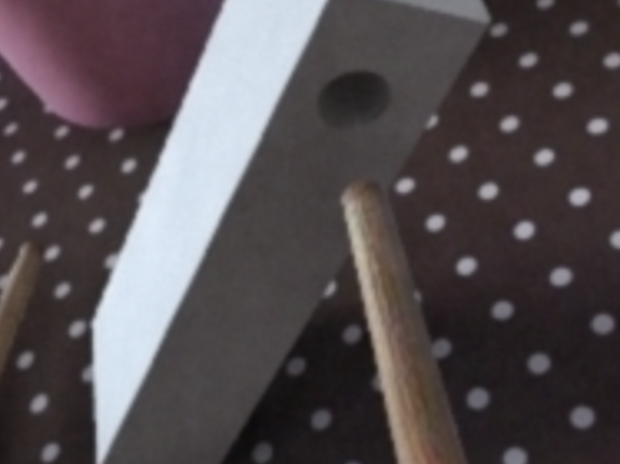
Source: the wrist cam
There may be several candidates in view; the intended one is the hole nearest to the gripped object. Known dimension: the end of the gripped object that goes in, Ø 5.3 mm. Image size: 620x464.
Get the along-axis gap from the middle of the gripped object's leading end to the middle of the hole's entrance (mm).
16.3 mm
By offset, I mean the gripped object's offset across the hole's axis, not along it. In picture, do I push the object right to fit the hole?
Yes
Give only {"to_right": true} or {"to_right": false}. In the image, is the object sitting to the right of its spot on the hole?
{"to_right": false}
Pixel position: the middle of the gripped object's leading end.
x=363, y=192
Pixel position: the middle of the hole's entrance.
x=354, y=100
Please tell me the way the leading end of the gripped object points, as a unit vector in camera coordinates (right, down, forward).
[-0.17, -0.69, 0.71]
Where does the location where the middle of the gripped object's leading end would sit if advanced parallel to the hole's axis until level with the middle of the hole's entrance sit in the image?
x=335, y=94
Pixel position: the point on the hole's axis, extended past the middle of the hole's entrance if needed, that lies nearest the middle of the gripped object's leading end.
x=384, y=198
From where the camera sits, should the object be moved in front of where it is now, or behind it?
behind
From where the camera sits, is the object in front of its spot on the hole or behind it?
in front
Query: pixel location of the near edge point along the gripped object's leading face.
x=359, y=178
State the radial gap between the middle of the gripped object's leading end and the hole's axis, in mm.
2.7 mm
